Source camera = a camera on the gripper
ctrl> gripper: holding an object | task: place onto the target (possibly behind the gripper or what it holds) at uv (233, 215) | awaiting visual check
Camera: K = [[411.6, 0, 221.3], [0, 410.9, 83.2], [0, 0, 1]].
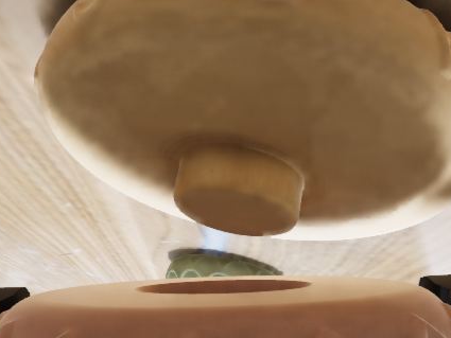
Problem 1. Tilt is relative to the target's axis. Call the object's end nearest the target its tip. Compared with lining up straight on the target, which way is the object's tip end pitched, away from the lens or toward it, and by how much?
Toward the lens, 15°
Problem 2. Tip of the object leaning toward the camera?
Yes
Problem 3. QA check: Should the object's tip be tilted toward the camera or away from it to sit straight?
The tip should be tilted 15° away from the camera.
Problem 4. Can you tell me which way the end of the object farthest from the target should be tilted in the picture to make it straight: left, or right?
Left
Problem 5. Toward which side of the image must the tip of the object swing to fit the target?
Right
